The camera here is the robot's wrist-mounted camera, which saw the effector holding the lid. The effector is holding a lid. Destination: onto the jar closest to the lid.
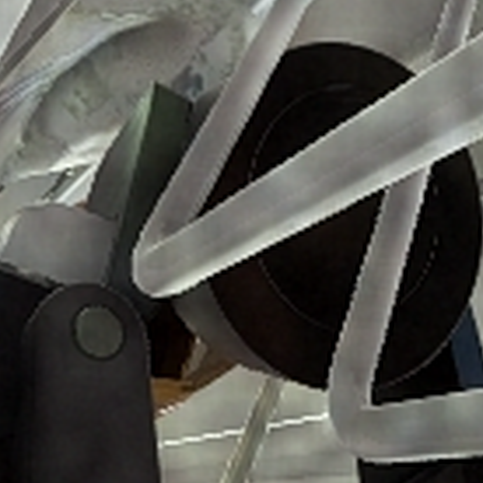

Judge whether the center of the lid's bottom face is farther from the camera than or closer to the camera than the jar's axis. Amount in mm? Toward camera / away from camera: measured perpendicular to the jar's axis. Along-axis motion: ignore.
4 mm farther
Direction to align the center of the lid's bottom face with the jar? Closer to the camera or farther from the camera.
closer
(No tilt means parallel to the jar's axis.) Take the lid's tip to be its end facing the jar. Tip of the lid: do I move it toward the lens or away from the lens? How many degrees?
Toward the lens, 12°
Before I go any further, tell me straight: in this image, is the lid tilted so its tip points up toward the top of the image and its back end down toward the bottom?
Yes
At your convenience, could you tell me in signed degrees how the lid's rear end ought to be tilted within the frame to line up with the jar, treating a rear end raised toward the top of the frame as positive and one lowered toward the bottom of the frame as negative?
+11°
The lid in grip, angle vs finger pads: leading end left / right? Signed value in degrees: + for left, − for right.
1
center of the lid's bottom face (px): (286, 209)
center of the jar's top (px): (174, 270)
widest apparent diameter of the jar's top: 225 px
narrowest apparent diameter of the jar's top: 188 px
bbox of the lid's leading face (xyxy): [149, 67, 406, 373]
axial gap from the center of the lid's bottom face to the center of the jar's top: 33 mm
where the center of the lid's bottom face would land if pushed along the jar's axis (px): (190, 265)
